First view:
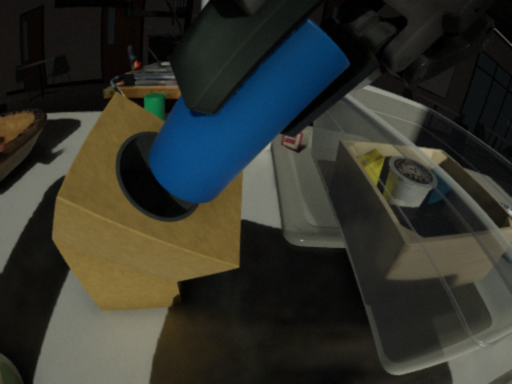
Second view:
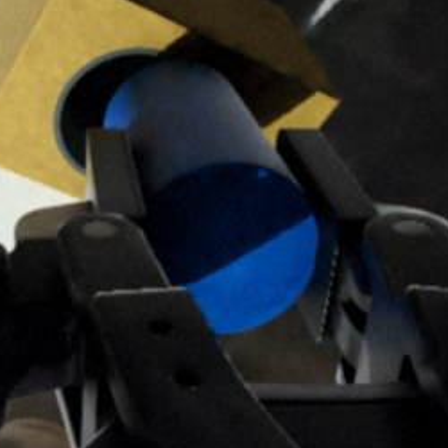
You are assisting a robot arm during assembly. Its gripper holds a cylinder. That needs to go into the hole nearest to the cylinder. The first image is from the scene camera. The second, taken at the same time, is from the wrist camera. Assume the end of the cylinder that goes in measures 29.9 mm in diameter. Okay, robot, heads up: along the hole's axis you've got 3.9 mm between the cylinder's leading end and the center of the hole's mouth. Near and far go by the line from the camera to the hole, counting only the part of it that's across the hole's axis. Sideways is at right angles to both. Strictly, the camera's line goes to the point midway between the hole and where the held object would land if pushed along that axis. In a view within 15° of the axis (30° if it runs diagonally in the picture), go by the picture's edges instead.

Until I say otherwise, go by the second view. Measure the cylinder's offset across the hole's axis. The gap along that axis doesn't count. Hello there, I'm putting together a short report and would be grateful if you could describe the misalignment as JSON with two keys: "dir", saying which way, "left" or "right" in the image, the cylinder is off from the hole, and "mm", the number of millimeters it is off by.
{"dir": "right", "mm": 8}
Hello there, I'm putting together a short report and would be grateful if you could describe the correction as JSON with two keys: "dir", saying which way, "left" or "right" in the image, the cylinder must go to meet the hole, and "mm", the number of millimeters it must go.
{"dir": "left", "mm": 8}
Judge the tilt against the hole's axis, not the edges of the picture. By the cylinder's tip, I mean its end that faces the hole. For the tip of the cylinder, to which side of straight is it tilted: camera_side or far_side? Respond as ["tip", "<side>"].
["tip", "far_side"]
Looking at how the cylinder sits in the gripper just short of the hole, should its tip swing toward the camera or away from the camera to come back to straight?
Its tip should swing 11.3° toward the camera.
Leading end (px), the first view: (186, 168)
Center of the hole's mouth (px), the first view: (162, 173)
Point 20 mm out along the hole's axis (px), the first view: (194, 143)
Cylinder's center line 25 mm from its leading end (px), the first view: (226, 117)
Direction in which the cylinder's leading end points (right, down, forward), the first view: [-0.63, 0.55, 0.55]
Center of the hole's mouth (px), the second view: (132, 120)
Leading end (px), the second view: (172, 127)
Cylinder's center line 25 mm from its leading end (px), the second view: (192, 170)
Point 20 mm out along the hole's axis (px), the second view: (146, 171)
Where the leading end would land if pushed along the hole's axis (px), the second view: (169, 118)
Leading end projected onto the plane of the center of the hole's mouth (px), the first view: (180, 173)
